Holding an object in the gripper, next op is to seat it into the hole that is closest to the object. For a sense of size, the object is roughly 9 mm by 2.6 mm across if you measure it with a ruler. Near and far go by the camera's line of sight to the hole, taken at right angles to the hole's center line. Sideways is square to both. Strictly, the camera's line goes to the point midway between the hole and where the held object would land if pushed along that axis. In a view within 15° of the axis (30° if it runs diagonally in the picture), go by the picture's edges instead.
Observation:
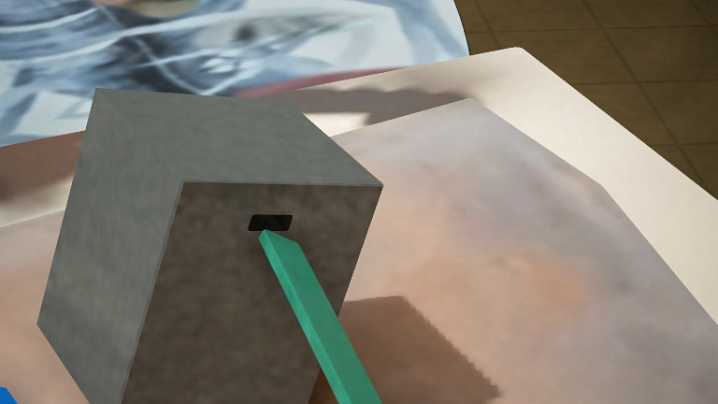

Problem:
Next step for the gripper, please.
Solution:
Tilt the object's rear end 10° to the right and 10° further from the camera, pivoting on its leading end. Twist it 15° anticlockwise, as seen from its rear end. Shift the object 0.001 m to the right and 0.001 m nearer to the camera. Then slide it straight in.
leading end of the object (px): [277, 239]
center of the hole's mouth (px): [270, 222]
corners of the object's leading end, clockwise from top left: [263, 227], [298, 241], [292, 251], [256, 237]
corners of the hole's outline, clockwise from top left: [252, 214], [293, 214], [288, 230], [247, 230]
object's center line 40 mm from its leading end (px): [334, 351]
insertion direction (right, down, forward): [-0.53, -0.48, 0.70]
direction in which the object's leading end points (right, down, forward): [-0.31, -0.49, 0.82]
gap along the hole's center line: 0.004 m
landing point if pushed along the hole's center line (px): [269, 230]
